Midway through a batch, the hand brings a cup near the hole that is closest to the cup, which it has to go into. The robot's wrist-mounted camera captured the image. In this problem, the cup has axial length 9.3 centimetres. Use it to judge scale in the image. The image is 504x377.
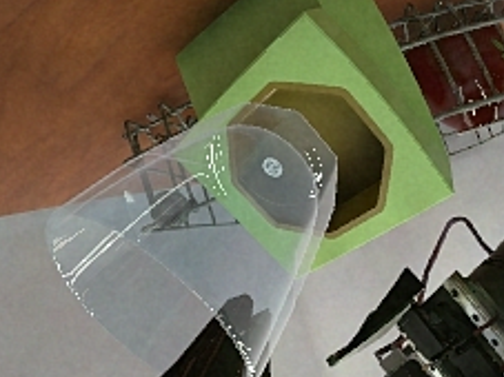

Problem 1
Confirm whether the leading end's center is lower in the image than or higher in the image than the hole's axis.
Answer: higher

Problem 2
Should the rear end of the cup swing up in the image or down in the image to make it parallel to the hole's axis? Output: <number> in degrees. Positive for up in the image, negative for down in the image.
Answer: 7

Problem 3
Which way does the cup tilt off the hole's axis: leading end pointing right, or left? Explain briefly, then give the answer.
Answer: Leading end at (274, 165)
50 mm back along its center line: (212, 233)
If it were straight, that would be at (228, 225)
The difference has a component of 17.7 px left
At about 2.62 px/mm, that's 17.7 / 2.62 = 6.8 mm
Its rear end leans asin(6.8 / 50) = 8° that way, so its leading end points right
Answer: right

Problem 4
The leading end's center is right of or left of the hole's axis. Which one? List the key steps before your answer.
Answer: Leading end at (274, 165), hole at (305, 165)
Gap along the axis ≈ 11.7 mm
Pushed straight in, it lands at (282, 155)
Its miss has a component of 24.5 px left
Scale that way ≈ 2.08 px/mm
Offset = 24.5 / 2.08 = 11.8 mm
Answer: left
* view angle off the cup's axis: 42 deg
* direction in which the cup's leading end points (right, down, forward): [0.52, -0.65, 0.56]
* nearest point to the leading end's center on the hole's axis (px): (299, 176)
